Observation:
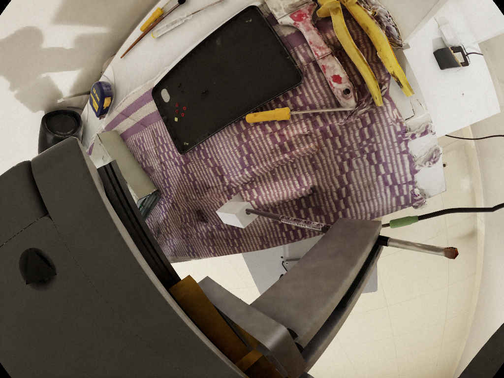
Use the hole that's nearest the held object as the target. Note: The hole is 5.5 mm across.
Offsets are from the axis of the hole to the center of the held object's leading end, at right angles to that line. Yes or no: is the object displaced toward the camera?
Yes
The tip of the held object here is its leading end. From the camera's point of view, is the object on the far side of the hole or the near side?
The near side
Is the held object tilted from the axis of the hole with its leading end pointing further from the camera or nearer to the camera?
nearer
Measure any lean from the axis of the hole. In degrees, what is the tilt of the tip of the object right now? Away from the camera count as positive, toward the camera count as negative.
-4°
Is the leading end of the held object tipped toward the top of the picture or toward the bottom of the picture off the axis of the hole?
up
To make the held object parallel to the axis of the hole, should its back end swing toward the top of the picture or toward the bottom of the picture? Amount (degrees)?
up, 5 deg
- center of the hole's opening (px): (248, 211)
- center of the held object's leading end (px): (246, 210)
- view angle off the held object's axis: 32 deg
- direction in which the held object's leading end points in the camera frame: [-0.53, -0.04, 0.85]
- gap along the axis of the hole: 10.8 mm
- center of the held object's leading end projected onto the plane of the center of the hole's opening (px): (241, 209)
